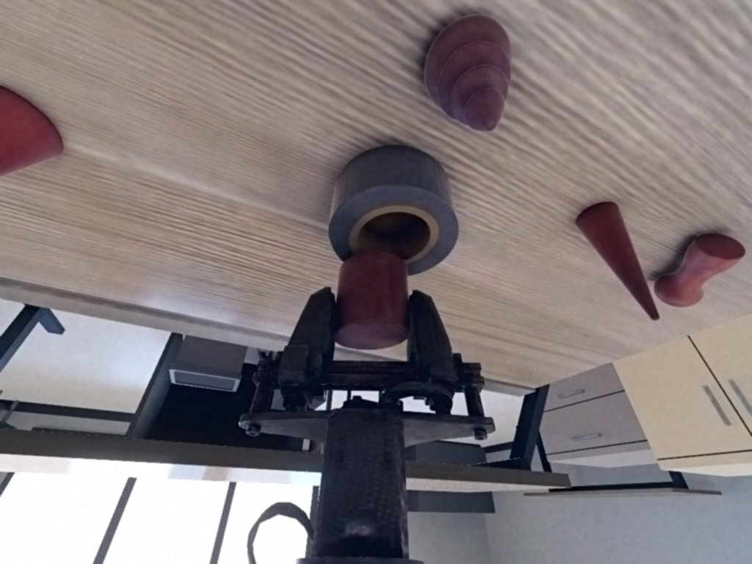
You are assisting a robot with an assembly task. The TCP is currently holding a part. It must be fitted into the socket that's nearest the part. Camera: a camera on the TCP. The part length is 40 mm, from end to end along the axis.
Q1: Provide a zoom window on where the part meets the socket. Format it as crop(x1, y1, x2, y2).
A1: crop(270, 190, 470, 390)
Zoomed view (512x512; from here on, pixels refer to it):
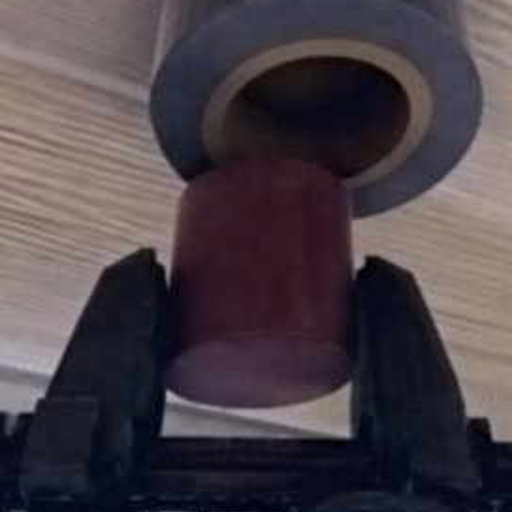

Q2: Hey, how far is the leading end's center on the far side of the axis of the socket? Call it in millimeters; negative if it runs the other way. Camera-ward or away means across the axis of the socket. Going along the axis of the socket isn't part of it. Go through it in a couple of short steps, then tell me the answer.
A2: Leading end at (262,209), socket at (314,126)
Gap along the axis ≈ 8.2 mm
Pushed straight in, it lands at (263,181)
Its miss has a component of 54.3 px away from the camera
Scale that way ≈ 3.03 px/mm
Offset = 54.3 / 3.03 = 17.9 mm
Final answer: 17.9

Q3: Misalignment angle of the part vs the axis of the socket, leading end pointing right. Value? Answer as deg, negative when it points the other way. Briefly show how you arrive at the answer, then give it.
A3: Leading end at (262,209)
30 mm back along its center line: (259,330)
If it were straight, that would be at (259,325)
The difference has a component of 0.3 px left
At about 4.9 px/mm, that's 0.3 / 4.9 = 0.1 mm
Its rear end leans asin(0.1 / 30) = 0° that way
Final answer: 0

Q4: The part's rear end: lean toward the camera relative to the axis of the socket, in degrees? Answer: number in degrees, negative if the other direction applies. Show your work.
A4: If it were straight, the part would be seen about 52° from end-on
It's seen about 56° from end-on
Its rear end leans 56 - 52 = 4° away from the camera, so its leading end points toward the camera
Final answer: -4

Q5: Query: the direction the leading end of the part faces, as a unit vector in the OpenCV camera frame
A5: [0.02, -0.85, 0.53]
